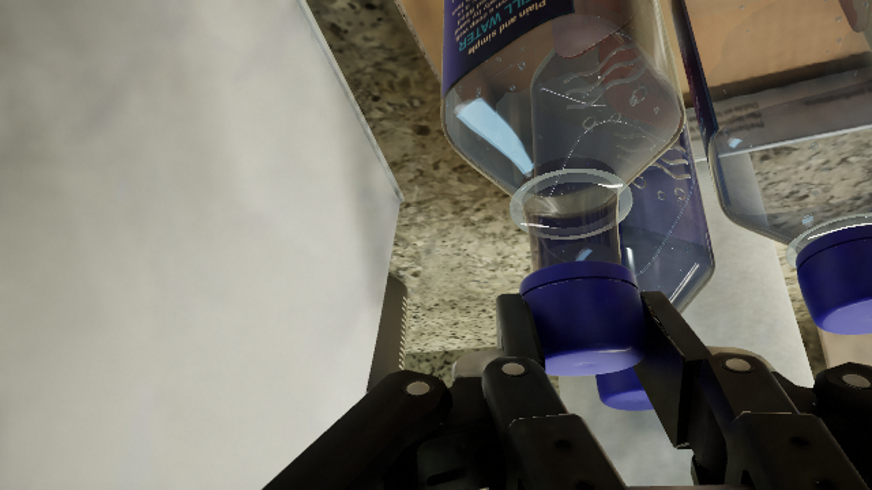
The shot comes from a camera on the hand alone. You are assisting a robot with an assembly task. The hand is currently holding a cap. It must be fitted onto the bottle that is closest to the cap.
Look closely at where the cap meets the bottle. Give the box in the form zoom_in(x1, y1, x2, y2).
zoom_in(480, 230, 660, 410)
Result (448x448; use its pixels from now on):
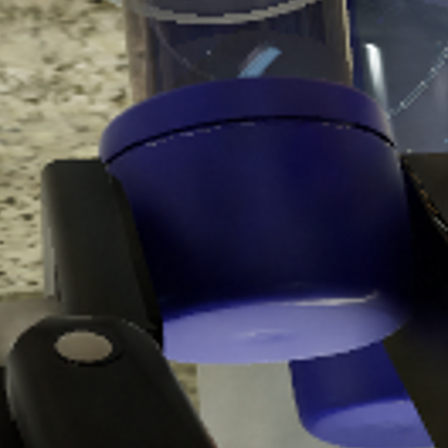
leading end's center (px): (239, 127)
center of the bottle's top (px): (240, 88)
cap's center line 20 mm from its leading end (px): (261, 317)
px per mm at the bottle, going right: 9.7
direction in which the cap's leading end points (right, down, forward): [-0.02, -0.91, 0.41]
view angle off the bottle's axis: 61 deg
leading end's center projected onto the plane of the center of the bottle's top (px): (235, 87)
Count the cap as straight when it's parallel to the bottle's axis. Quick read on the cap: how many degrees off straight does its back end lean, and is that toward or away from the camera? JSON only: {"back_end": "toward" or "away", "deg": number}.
{"back_end": "away", "deg": 8}
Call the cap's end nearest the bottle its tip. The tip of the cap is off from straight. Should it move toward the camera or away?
away
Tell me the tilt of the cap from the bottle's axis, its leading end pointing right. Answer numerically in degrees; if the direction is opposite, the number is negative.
-1
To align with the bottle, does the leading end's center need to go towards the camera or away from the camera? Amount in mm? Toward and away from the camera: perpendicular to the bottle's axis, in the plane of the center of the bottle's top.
away, 0.3 mm
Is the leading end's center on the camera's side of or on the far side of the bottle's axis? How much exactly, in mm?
camera's side, 0.3 mm
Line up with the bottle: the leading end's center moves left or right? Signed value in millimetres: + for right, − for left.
0.6
